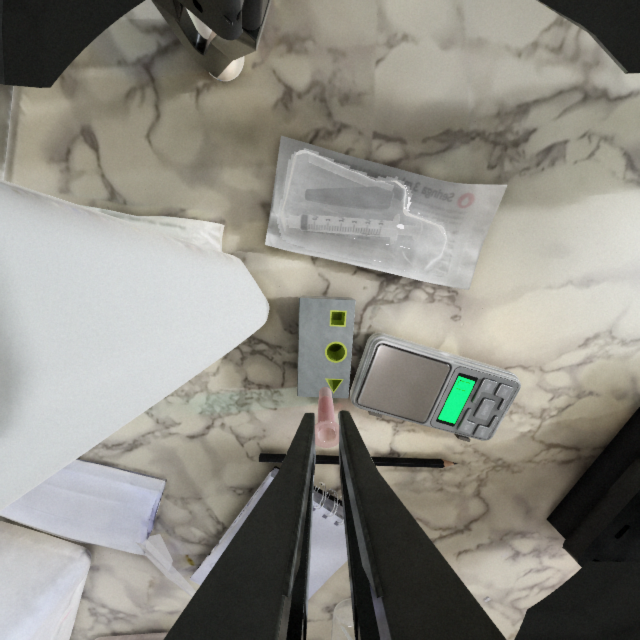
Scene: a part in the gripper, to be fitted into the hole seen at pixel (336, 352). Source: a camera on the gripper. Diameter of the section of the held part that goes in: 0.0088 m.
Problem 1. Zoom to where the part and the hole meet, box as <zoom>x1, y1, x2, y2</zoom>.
<zoom>250, 290, 390, 430</zoom>
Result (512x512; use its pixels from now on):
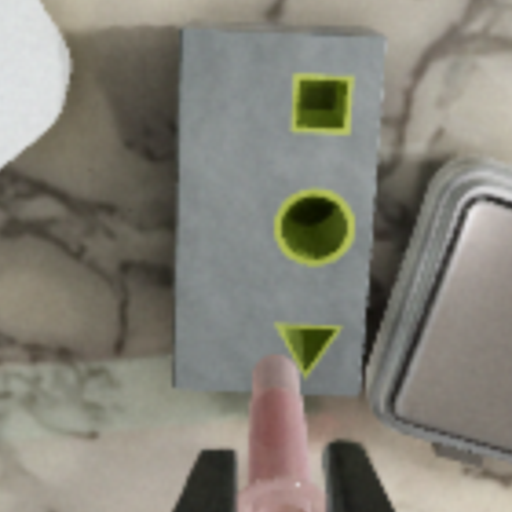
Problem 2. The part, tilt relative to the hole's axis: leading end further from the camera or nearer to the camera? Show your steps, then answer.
Leading end at [275, 374]
20 mm back along its center line: [278, 459]
If it were straight, that would be at [278, 451]
The difference has a component of 8.5 px further from the camera
At about 6.15 px/mm, that's 8.5 / 6.15 = 1.4 mm
Its tail end leans asin(1.4 / 20) = 4° that way, so its leading end points nearer to the camera
Final answer: nearer
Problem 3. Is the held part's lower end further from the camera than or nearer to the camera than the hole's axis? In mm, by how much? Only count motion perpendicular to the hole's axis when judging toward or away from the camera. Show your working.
Leading end at [275, 374], hole at [314, 227]
Gap along the axis ≈ 15.2 mm
Pushed straight in, it lands at [273, 331]
Its miss has a component of 98.8 px further from the camera
Scale that way ≈ 4.9 px/mm
Offset = 98.8 / 4.9 = 20.2 mm
Final answer: 20.2 mm further
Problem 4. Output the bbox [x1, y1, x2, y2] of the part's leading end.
[252, 354, 297, 394]
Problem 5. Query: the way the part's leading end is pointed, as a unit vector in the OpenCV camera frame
[0.00, -0.25, 0.97]
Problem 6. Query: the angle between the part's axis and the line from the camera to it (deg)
35
